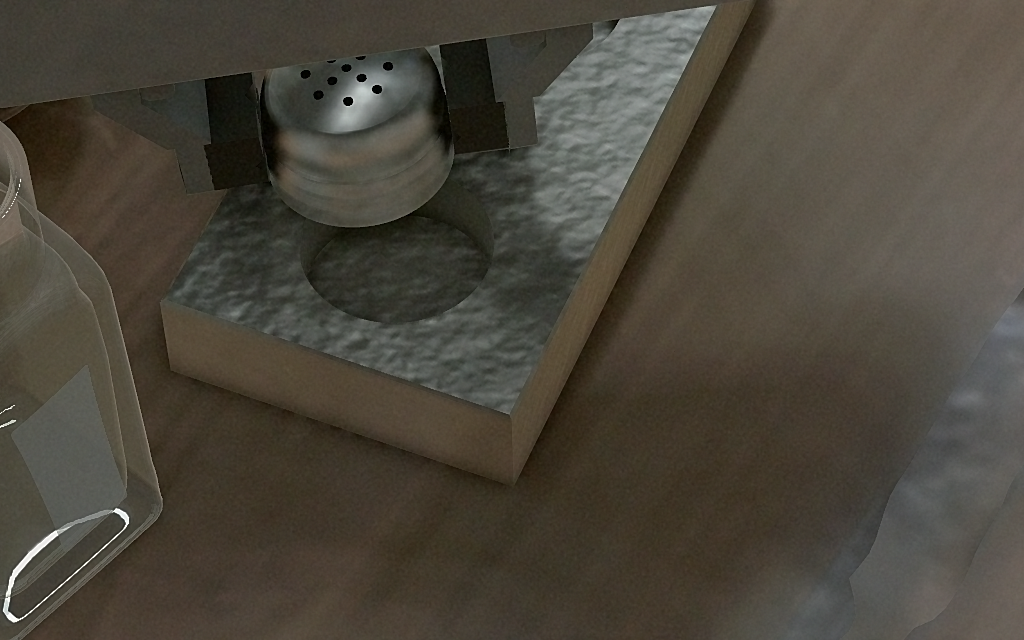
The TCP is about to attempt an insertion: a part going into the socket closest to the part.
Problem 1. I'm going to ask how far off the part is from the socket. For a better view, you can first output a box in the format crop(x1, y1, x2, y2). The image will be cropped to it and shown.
crop(40, 0, 590, 550)
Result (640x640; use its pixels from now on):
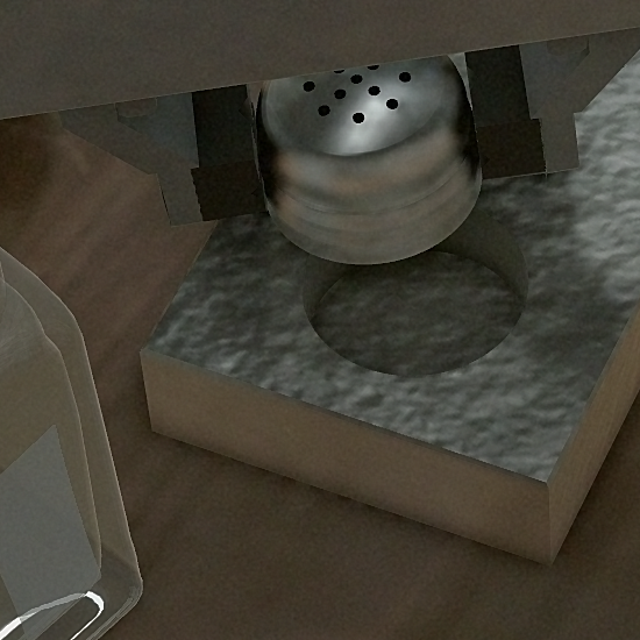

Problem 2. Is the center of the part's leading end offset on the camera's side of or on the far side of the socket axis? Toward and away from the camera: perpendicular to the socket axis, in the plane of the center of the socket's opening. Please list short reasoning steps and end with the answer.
Lower end at (373,180), socket at (414,284)
Gap along the axis ≈ 2.2 mm
Pushed straight in, it lands at (373,189)
Its miss has a component of 97.3 px away from the camera
Scale that way ≈ 5.3 px/mm
Offset = 97.3 / 5.3 = 18.4 mm
Answer: Far side

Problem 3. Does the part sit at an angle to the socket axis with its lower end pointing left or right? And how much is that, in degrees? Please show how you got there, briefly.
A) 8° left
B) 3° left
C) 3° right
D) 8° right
Lower end at (373,180)
20 mm back along its center line: (358,90)
If it were straight, that would be at (366,94)
The difference has a component of 7.5 px left
At about 6.87 px/mm, that's 7.5 / 6.87 = 1.1 mm
Its top leans asin(1.1 / 20) = 3° that way, so its lower end points right
Answer: C

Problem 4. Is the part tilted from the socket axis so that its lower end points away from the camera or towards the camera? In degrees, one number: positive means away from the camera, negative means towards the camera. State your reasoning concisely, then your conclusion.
Lower end at (373,180)
20 mm back along its center line: (358,90)
If it were straight, that would be at (366,94)
The difference has a component of 4.5 px away from the camera
At about 5.26 px/mm, that's 4.5 / 5.26 = 0.9 mm
Its top leans asin(0.9 / 20) = 3° that way, so its lower end points towards the camera
Answer: -3

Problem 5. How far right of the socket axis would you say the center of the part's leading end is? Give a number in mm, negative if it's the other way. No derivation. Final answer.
-5.0
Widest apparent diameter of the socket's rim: 227 px
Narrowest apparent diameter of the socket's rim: 179 px
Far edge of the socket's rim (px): (408,195)
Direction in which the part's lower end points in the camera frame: [0.08, 0.62, 0.78]
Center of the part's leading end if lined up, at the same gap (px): (414,275)
